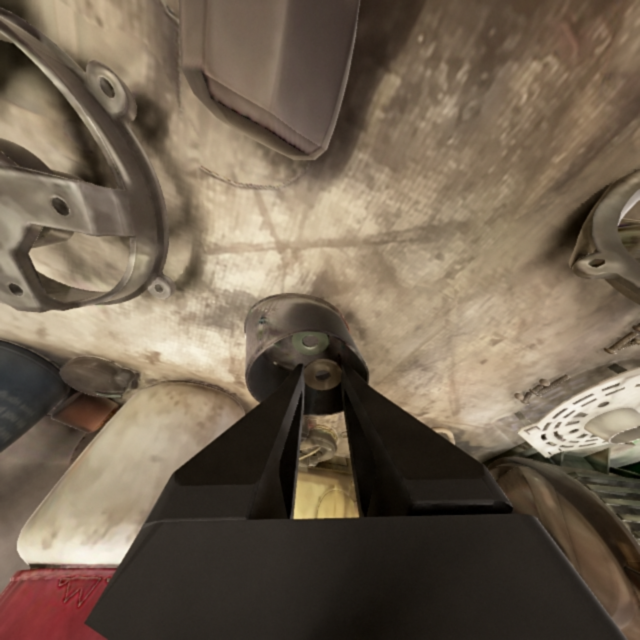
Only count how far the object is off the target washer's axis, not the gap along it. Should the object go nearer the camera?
Yes
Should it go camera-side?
Yes.
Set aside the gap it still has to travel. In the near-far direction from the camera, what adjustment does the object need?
Move it nearer the camera.
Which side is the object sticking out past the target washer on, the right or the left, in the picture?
right
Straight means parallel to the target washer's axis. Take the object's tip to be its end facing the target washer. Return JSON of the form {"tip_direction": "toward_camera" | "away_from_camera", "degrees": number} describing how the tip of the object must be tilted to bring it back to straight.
{"tip_direction": "toward_camera", "degrees": 6}
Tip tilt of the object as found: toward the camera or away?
As found, the tip is tilted 6° away from the camera.
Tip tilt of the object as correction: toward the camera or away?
As correction, the tip should be tilted 6° toward the camera.
